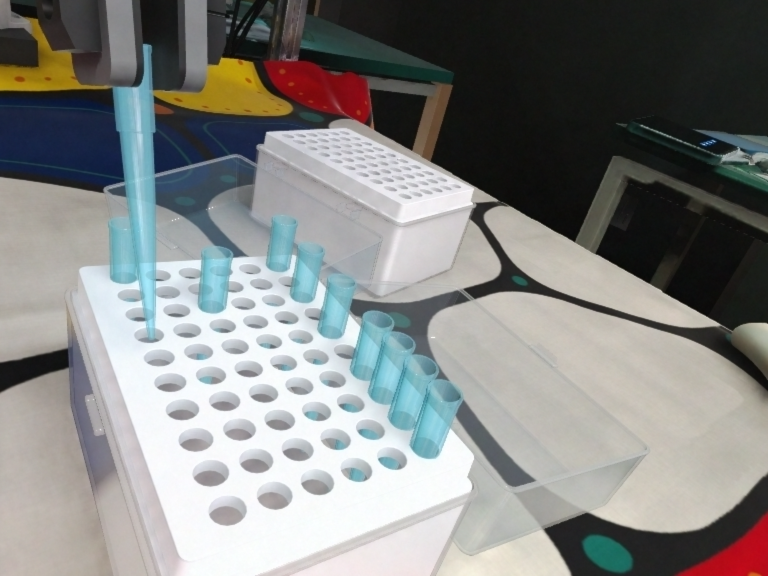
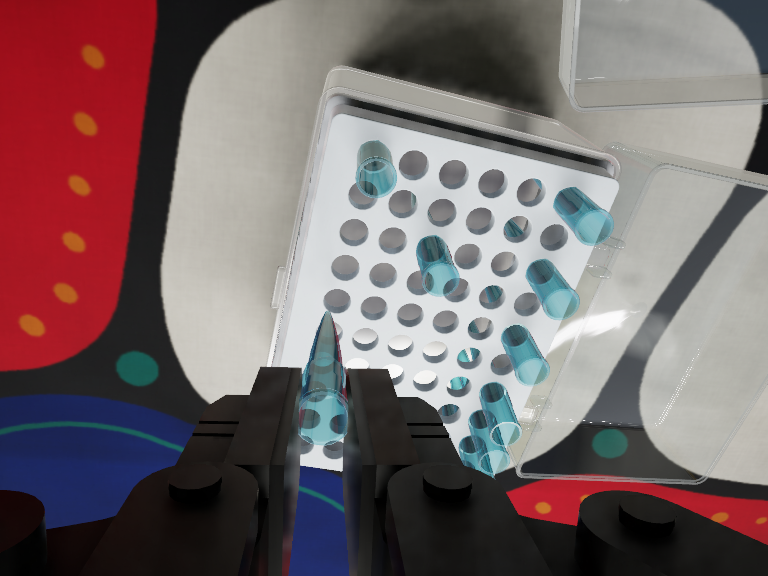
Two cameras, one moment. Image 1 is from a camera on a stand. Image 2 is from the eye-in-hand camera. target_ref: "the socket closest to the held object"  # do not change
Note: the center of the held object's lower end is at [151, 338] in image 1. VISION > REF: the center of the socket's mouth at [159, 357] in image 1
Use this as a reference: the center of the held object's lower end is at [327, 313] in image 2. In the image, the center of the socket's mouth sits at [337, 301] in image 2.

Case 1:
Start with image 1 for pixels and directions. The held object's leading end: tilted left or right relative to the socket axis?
right
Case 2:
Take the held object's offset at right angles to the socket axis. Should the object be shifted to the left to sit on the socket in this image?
No
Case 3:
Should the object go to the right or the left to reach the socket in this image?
The right
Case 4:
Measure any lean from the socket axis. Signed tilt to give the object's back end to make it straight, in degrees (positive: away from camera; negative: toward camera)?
-15°
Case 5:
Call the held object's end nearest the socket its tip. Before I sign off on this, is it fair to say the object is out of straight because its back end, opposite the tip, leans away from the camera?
Yes
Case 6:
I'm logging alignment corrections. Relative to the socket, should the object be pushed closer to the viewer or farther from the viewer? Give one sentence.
It should be pushed farther from the viewer.
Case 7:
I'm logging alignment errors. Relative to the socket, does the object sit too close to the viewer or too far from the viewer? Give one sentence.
It sits too close to the viewer.
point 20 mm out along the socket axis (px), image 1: [164, 294]
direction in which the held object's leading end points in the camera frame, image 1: [-0.05, 0.96, 0.29]
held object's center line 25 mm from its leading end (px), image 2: [326, 338]
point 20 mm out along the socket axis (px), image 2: [336, 339]
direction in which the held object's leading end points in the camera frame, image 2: [-0.08, -0.19, 0.98]
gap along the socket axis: 6.8 mm
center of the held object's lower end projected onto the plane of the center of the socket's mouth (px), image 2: [328, 301]
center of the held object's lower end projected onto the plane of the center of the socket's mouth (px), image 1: [150, 359]
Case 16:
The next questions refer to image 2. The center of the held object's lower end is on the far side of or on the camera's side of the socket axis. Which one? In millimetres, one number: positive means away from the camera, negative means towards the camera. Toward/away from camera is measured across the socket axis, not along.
0.0
